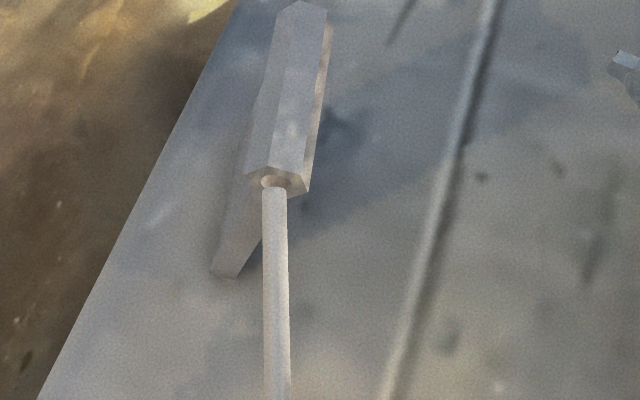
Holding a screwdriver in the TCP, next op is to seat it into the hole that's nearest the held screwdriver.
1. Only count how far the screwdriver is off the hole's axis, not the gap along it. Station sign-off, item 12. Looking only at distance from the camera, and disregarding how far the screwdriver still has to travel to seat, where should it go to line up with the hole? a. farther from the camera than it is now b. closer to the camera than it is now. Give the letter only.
a
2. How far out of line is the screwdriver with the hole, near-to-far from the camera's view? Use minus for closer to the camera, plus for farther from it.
-11 mm
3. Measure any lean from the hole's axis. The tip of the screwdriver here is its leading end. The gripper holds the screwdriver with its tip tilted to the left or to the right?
The tip is tilted to the left.
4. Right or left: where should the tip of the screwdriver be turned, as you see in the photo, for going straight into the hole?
right
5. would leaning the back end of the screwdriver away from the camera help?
no
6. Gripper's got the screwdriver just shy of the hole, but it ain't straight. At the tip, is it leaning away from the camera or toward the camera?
Toward
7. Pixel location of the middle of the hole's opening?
(276, 183)
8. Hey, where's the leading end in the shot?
(274, 189)
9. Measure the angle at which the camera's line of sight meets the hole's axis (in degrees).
60°
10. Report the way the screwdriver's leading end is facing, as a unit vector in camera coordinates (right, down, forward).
[-0.04, -0.94, 0.34]
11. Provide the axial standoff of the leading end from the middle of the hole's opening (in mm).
8 mm
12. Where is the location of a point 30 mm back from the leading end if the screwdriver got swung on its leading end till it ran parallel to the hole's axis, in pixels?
(244, 351)
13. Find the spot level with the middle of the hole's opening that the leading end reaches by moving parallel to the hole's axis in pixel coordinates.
(280, 154)
